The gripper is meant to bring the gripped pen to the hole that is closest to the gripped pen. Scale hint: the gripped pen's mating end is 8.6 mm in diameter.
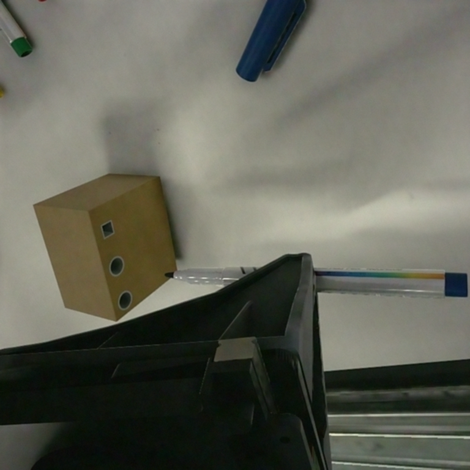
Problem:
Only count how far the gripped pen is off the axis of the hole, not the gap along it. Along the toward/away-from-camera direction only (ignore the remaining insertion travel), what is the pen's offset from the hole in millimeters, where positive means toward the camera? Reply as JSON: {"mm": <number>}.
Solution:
{"mm": -2.1}
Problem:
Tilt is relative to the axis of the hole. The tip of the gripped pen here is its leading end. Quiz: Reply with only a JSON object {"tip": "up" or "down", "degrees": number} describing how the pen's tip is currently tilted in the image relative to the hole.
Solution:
{"tip": "down", "degrees": 7.1}
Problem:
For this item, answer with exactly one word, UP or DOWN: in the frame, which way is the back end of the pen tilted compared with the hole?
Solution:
UP
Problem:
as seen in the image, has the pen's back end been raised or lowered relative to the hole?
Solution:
it's been raised.
